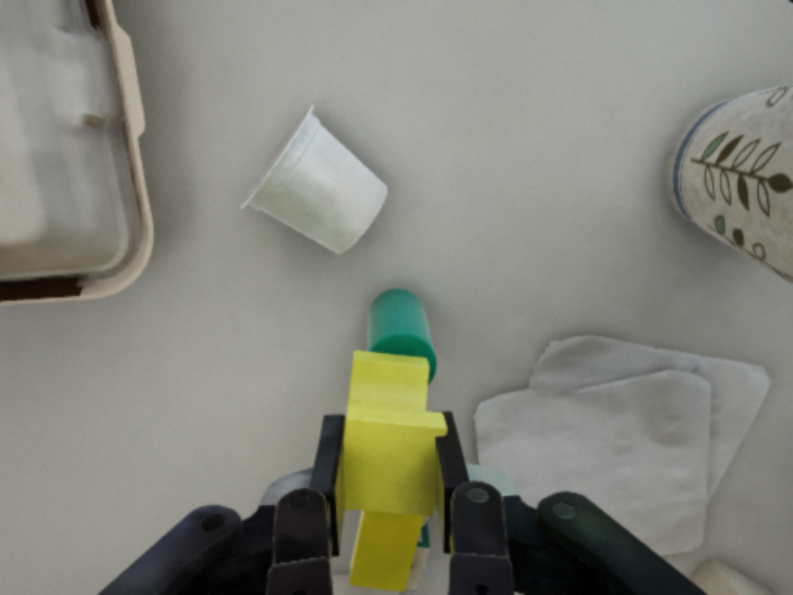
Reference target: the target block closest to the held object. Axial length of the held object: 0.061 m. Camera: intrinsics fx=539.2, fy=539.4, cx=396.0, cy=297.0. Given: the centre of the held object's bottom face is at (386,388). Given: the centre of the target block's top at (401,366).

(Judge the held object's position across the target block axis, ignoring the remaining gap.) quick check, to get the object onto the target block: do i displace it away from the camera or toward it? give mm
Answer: toward the camera, 8.2 mm

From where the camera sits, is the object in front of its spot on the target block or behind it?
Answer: behind

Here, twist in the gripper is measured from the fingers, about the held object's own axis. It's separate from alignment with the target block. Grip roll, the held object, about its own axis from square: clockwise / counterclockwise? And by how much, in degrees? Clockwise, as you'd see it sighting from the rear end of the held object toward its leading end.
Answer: 8° clockwise

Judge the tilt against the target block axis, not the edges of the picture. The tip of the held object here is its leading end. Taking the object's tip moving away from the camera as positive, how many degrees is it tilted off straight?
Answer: 5°

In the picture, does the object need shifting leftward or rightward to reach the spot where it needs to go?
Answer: It needs shifting rightward.

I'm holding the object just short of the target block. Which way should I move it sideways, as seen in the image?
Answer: Right.

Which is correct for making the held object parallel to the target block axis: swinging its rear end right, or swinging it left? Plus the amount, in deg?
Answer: 1° left
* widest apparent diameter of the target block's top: 71 px
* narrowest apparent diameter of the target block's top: 64 px
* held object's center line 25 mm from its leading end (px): (388,415)
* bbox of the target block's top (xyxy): [366, 334, 436, 398]
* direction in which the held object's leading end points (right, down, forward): [-0.04, -0.22, 0.97]
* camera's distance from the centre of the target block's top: 21.7 cm
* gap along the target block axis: 0.20 cm
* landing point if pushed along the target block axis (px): (386,385)
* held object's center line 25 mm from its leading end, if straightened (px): (387,421)
